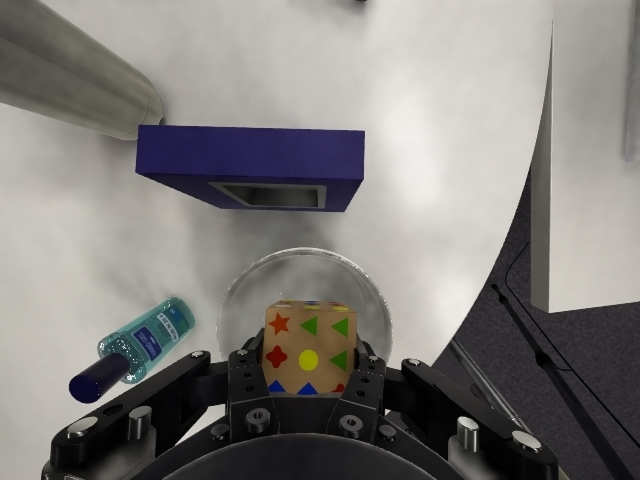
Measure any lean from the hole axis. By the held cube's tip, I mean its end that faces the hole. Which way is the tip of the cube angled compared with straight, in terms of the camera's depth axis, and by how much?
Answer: Away from the camera, 6.8°
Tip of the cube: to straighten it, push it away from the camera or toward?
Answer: Toward
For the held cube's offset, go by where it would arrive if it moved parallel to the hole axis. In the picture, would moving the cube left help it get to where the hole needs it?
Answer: Yes
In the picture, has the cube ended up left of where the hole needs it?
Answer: No
